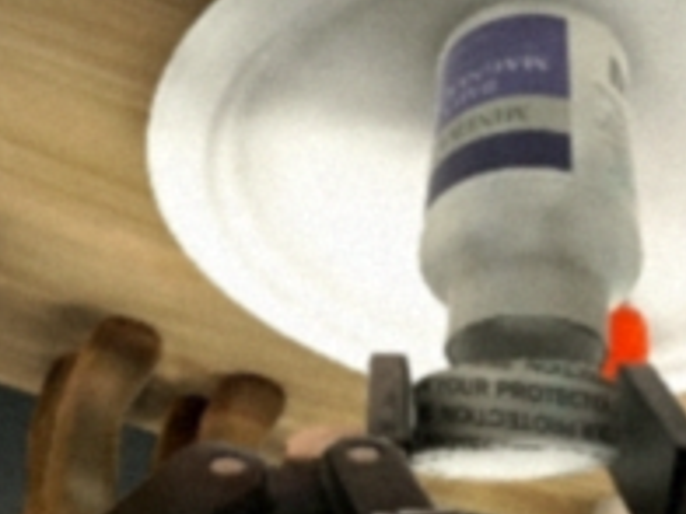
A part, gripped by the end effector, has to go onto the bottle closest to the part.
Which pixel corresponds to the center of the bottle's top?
x=527, y=356
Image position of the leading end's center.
x=510, y=385
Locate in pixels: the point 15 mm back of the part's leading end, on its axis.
x=512, y=464
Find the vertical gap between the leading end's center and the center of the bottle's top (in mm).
6.6 mm
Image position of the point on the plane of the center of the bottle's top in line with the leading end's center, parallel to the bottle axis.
x=512, y=355
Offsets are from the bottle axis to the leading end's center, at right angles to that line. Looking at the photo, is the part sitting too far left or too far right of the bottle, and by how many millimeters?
Too far left, 2.8 mm
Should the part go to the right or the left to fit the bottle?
It should go to the right.
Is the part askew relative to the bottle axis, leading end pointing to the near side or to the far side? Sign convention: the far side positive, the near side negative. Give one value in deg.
-12
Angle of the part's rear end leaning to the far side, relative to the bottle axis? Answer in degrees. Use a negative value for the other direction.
+12
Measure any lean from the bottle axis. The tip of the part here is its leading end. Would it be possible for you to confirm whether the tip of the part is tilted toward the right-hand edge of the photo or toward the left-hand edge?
It is tilted toward the left-hand edge.
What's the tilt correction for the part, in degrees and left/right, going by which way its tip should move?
4° right
